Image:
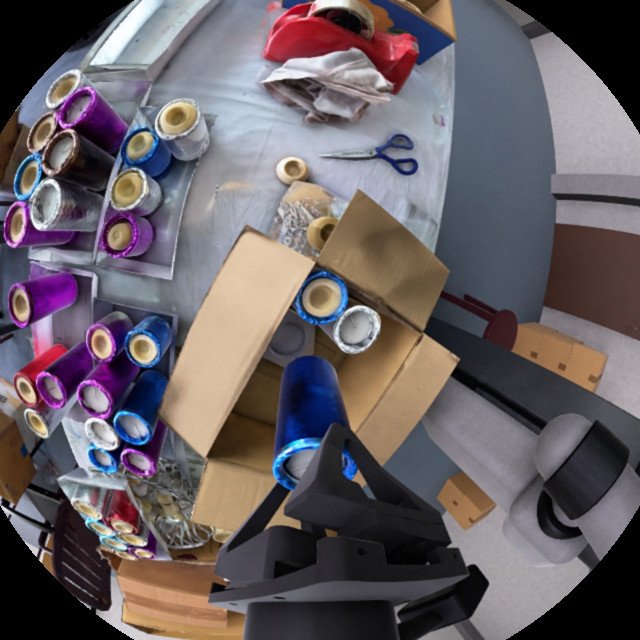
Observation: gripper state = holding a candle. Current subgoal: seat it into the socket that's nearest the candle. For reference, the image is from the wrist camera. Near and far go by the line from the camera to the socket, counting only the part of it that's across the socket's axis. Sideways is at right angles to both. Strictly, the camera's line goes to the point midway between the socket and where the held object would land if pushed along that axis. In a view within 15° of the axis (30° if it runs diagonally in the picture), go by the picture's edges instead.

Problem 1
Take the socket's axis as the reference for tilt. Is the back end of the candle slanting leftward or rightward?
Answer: It slants leftward.
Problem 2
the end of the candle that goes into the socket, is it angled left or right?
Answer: right
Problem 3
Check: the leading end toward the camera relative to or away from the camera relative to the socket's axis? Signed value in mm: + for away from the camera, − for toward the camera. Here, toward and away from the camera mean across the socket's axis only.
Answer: -2
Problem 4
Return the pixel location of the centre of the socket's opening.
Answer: (288, 340)
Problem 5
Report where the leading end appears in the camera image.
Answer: (309, 379)
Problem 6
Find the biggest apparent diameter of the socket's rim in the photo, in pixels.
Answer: 40 px
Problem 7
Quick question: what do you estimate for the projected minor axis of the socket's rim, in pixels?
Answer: 37 px
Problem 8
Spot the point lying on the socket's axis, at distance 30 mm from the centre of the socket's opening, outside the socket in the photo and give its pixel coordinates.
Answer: (292, 349)
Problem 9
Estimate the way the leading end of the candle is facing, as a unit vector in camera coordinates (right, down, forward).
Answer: [-0.07, -0.32, 0.95]
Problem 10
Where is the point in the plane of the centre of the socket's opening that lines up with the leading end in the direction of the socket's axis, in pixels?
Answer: (288, 339)
